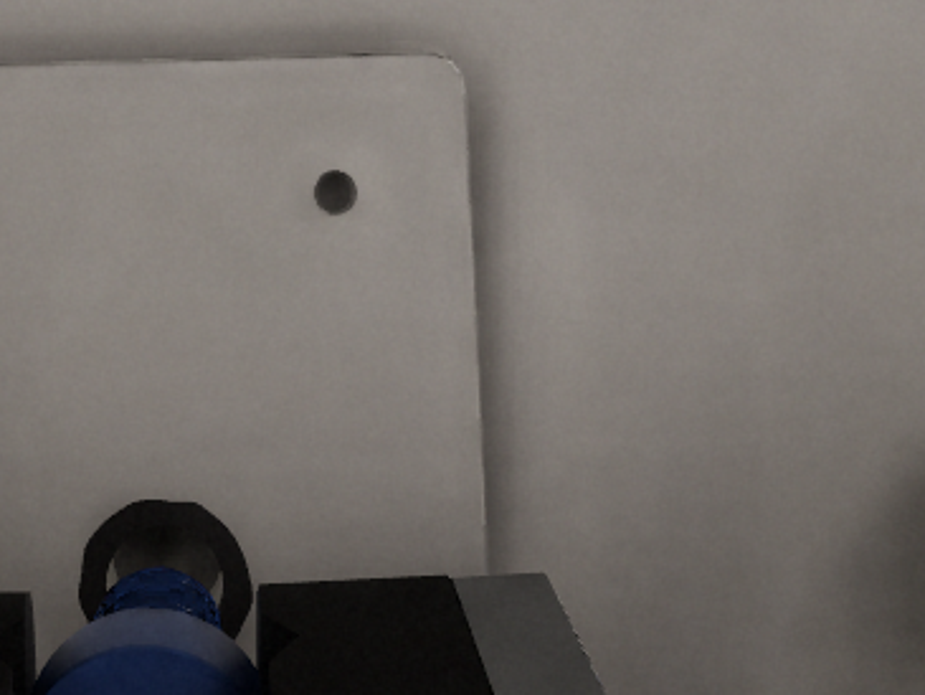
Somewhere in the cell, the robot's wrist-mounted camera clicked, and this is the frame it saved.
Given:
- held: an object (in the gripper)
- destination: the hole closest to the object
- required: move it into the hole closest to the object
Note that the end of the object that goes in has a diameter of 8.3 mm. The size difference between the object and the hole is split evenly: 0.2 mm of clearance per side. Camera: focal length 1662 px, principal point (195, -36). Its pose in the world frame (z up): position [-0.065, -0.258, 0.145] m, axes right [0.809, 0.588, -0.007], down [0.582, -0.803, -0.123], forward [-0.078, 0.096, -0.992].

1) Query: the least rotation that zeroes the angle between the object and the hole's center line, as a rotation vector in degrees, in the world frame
[1, 0, 0]
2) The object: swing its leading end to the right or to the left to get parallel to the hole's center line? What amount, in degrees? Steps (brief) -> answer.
Leading end at (157, 632)
10 mm back along its center line: (153, 676)
If it were straight, that would be at (152, 680)
The difference has a component of 1.1 px to the right
At about 17.56 px/mm, that's 1.1 / 17.56 = 0.1 mm
Its tail end leans asin(0.1 / 10) = 1° that way, so its leading end points to the left
So: 1° right
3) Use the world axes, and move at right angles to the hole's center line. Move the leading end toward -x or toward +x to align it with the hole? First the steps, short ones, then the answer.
Move to the right ≈ -0.1 mm, along [0.81, 0.59, 0.00]
Move toward the bottom of the picture ≈ 2.2 mm, along [0.59, -0.81, 0.00]
x: -0.1 × 0.81 + 2.2 × 0.59 = 1.2 mm
So: +x
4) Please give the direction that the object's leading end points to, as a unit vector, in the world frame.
[0.01, -0.02, -1.00]
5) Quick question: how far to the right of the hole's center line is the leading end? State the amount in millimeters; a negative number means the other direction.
0.1
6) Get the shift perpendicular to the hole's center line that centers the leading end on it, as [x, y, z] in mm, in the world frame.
[1.2, -1.8, 0.0]
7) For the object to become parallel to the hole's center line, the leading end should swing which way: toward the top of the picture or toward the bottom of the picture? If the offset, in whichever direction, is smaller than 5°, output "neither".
neither
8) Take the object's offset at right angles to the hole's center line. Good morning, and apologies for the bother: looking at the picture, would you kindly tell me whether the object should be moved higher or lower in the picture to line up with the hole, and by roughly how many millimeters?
Lower, by 2.2 mm
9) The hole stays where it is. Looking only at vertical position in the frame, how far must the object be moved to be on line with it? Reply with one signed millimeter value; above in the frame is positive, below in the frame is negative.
-2.2 mm
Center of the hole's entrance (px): (164, 585)
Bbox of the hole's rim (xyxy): [105, 524, 223, 647]
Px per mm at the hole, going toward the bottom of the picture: 13.8
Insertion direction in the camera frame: [0.01, 0.12, 0.99]
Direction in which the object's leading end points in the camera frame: [0.00, 0.14, 0.99]
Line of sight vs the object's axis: 14°
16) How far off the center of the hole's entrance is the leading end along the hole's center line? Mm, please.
Hard to tell from nearly end-on: roughly 15 to 29 mm. A look from the side would help.
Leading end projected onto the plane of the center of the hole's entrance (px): (166, 555)
